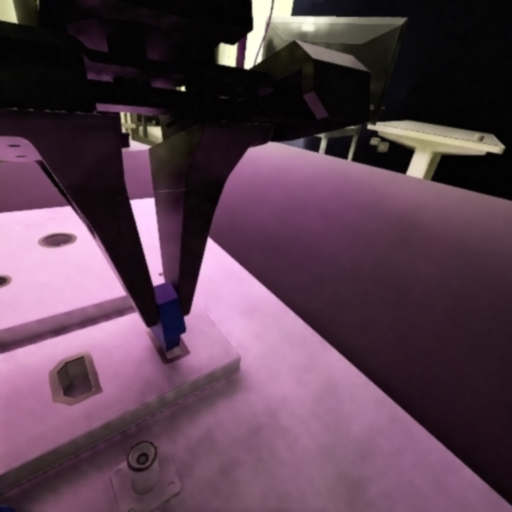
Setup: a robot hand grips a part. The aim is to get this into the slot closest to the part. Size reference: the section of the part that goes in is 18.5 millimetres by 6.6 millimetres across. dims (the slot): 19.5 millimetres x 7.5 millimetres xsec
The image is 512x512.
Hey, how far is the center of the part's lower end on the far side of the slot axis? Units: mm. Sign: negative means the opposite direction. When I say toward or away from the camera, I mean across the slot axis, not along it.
-1

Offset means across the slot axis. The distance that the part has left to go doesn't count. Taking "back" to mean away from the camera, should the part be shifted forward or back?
back

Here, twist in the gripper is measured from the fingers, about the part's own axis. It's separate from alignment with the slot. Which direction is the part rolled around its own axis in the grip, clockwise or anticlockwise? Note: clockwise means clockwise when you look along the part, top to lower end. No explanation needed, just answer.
Anticlockwise

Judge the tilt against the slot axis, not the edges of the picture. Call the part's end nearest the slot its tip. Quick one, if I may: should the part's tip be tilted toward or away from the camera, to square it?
Toward

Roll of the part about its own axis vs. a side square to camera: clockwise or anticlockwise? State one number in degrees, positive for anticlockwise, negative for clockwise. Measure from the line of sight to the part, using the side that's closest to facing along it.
28

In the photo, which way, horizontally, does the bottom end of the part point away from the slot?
Left

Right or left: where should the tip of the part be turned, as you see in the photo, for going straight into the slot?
right

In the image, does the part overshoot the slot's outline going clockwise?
No.

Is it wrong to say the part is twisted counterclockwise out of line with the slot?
No

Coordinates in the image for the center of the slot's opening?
(167, 341)

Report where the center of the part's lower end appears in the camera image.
(162, 334)

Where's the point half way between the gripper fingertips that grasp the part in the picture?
(167, 316)

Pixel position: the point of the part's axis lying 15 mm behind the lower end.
(163, 311)

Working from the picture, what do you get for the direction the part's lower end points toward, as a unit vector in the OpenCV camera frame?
[-0.20, 0.79, 0.58]

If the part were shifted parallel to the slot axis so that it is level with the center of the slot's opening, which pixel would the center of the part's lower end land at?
(162, 343)
